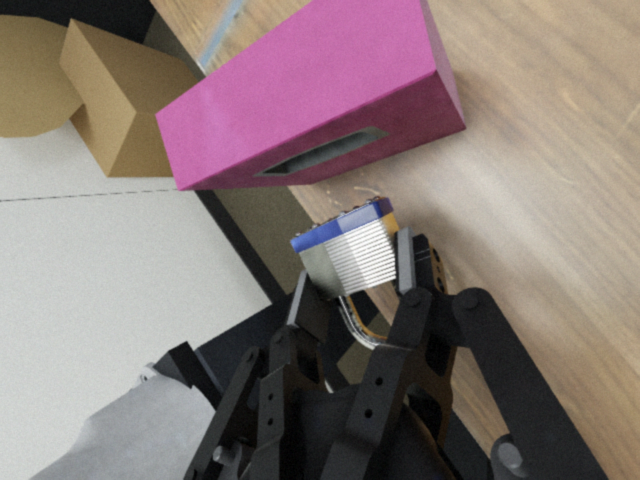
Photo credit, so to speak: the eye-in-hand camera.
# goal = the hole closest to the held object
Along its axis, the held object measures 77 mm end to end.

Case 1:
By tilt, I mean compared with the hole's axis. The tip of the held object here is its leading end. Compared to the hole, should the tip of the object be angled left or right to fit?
Right.
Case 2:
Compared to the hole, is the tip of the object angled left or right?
Left.
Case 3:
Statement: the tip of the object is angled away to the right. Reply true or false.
false
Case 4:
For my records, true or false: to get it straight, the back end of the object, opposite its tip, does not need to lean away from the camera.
False
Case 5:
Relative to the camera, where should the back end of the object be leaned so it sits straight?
Away from the camera
